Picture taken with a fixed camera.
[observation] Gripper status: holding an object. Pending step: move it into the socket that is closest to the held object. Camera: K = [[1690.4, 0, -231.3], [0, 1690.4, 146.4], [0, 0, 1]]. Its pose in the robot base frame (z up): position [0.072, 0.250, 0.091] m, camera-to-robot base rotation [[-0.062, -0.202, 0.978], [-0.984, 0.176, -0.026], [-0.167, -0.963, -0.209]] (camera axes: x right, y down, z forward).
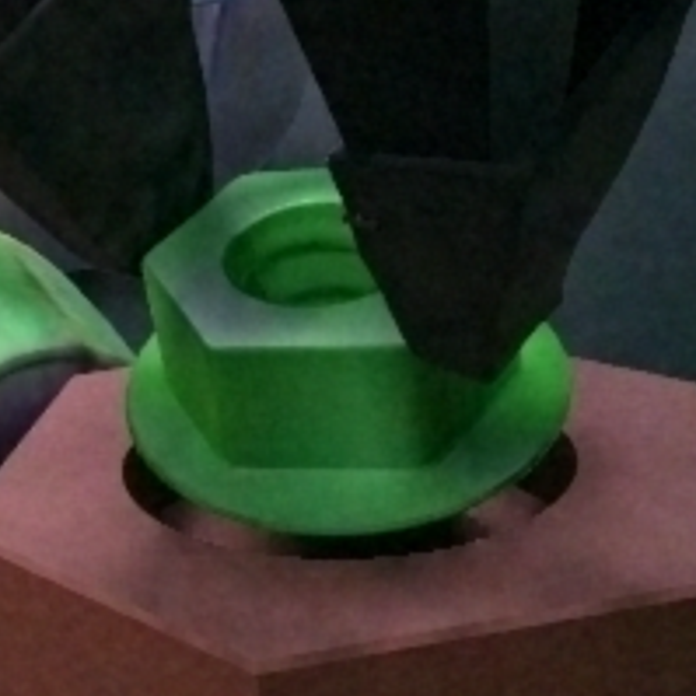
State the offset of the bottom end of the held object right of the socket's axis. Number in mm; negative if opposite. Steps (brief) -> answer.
Bottom at (338, 388), socket at (339, 456)
Gap along the axis ≈ 5.8 mm
Pushed straight in, it lands at (346, 457)
Its miss has a component of 6.1 px right
Scale that way ≈ 13.26 px/mm
Offset = 6.1 / 13.26 = 0.5 mm
=> 0.5

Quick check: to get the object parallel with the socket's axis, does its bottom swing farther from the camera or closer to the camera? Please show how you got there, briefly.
If it were straight, the object would be seen about 68° from end-on
It's seen about 51° from end-on
Its top leans 68 - 51 = 17° closer to the camera, so its bottom points farther from the camera
=> Closer

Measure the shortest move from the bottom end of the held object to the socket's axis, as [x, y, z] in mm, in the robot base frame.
[0.3, 0.4, 0.0]

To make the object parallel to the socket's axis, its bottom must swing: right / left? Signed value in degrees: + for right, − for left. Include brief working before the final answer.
Bottom at (338, 388)
10 mm back along its center line: (322, 286)
If it were straight, that would be at (326, 267)
The difference has a component of 5.7 px left
At about 13.72 px/mm, that's 5.7 / 13.72 = 0.4 mm
Its top leans asin(0.4 / 10) = 2° that way, so its bottom points right
=> -2

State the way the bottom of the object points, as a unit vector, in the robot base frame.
[0.26, -0.14, -0.95]

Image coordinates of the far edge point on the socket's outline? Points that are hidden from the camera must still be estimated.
(331, 376)

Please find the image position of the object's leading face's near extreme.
(358, 539)

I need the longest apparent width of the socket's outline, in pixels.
456 px

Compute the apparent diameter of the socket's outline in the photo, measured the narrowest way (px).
183 px

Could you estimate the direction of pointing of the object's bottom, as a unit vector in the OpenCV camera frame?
[0.28, 0.84, 0.46]
